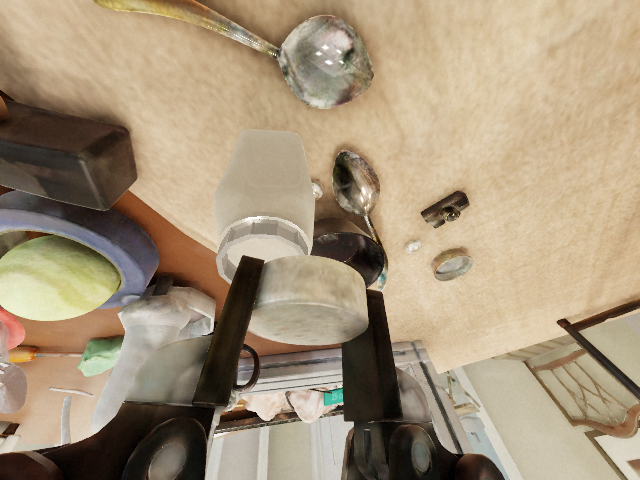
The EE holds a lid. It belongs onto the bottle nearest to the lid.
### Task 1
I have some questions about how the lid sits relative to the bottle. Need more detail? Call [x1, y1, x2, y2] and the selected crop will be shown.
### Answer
[130, 140, 430, 440]
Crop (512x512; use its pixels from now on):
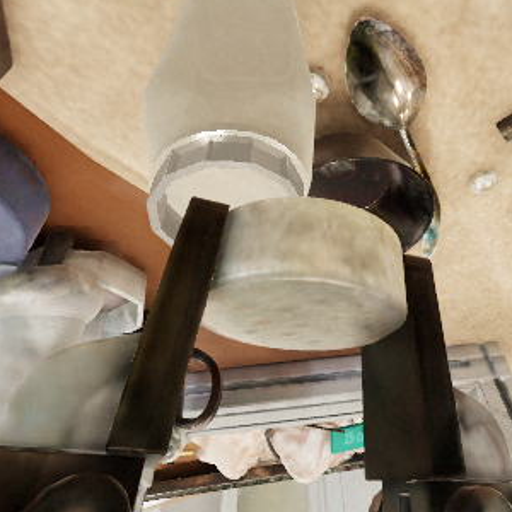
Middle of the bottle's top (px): (229, 218)
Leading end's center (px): (304, 248)
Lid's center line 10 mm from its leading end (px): (300, 293)
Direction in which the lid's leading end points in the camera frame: [0.04, -0.77, 0.63]
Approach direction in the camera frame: [-0.12, -0.66, 0.74]
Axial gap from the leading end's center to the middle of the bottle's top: 10 mm
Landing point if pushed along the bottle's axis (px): (301, 214)
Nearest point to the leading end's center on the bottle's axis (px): (226, 253)
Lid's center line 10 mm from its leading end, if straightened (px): (308, 289)
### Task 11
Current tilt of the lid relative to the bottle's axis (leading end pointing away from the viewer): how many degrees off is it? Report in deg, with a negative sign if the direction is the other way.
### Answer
-10
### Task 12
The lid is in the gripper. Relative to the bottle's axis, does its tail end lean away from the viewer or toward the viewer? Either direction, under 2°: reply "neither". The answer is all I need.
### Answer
Away
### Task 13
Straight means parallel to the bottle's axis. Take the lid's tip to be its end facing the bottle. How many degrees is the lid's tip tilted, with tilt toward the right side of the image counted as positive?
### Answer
8°
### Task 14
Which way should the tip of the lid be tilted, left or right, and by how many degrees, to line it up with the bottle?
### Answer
Left, 8 degrees
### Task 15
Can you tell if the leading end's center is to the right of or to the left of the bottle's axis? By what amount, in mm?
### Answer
17 mm right
